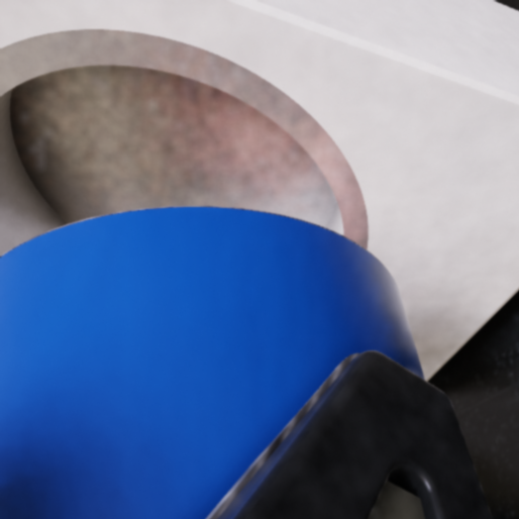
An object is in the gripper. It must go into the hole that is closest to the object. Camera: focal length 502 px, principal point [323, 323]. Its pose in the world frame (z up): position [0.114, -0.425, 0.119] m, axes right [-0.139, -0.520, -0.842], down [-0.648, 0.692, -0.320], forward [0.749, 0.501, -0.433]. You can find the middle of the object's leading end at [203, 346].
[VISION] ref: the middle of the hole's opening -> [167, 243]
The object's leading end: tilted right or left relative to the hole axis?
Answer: left
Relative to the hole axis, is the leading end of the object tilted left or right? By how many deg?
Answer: 11° left
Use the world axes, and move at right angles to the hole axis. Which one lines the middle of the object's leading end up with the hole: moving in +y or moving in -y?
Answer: +y
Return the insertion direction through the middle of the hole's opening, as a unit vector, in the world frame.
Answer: [0.97, -0.25, 0.00]
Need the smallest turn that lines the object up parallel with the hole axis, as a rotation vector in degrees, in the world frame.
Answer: [3, 11, 1]
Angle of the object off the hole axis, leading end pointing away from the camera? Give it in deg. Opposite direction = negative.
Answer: -4
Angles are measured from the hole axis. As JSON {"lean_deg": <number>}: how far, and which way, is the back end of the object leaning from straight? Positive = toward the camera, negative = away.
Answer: {"lean_deg": -4}
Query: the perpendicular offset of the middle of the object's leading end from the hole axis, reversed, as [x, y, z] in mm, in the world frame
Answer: [1.4, 5.5, 11.2]
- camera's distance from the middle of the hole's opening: 12.8 cm
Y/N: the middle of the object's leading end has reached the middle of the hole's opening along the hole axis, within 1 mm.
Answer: no
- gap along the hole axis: 29 mm
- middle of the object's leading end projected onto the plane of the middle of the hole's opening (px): [220, 246]
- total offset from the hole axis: 13 mm
